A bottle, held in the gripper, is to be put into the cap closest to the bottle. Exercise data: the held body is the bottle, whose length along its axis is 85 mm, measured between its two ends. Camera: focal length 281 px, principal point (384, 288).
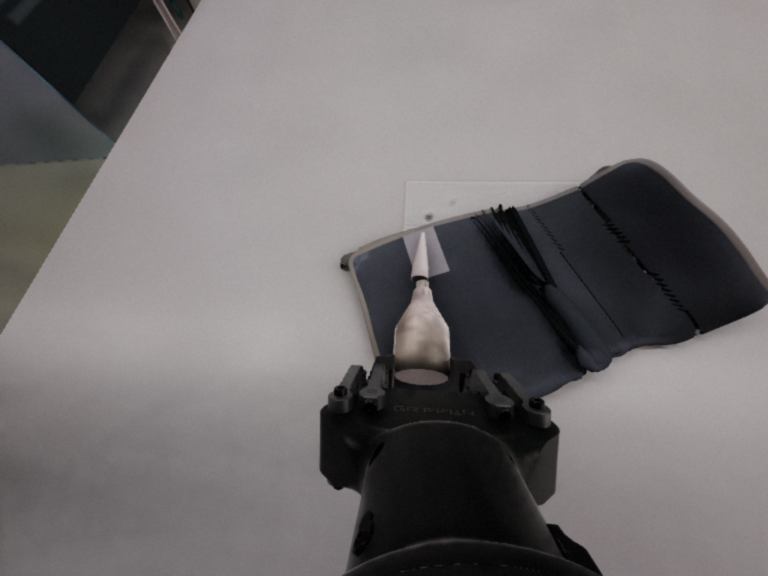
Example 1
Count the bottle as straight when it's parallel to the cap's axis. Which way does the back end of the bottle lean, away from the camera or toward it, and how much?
Toward the camera, 8 degrees.
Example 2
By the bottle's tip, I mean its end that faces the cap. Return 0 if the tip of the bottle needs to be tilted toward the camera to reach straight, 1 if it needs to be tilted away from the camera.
0
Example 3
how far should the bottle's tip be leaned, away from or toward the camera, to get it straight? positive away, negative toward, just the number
-8°
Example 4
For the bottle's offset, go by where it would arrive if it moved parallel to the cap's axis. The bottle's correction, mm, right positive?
-3.1 mm
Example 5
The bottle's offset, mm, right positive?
3.1 mm
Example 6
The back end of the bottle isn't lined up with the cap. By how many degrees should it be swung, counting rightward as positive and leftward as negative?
-3°
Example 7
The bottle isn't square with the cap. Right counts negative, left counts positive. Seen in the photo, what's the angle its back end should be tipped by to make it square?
3°
